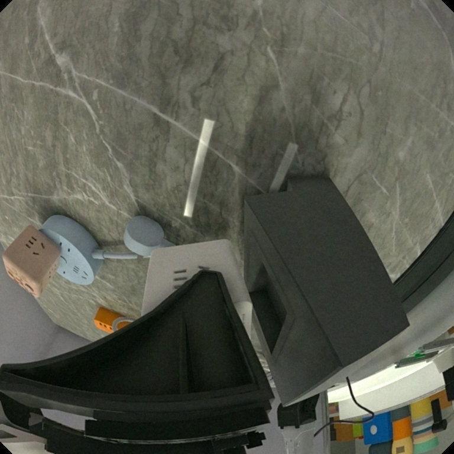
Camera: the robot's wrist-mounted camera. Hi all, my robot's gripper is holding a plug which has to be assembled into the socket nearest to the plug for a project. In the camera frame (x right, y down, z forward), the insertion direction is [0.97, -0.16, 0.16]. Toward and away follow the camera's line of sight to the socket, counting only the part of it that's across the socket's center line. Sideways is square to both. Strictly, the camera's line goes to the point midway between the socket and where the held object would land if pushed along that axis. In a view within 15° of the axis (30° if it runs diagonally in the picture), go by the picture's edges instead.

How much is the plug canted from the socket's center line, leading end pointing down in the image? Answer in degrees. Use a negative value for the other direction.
2
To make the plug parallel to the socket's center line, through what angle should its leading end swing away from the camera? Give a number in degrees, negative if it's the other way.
1
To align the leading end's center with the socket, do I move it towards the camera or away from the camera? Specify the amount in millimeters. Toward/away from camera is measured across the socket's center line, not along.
Hard to tell from this view: probably between 12.0 mm towards and 0.0 mm. I'd look again from closer, or from another side.
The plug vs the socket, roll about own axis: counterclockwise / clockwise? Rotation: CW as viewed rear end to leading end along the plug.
Counterclockwise
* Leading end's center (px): (241, 294)
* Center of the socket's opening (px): (262, 300)
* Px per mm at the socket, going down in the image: 1.5
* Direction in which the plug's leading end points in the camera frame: [0.98, -0.14, 0.12]
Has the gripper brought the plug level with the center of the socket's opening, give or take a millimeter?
No
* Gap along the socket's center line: 11.8 mm
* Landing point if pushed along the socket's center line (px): (257, 291)
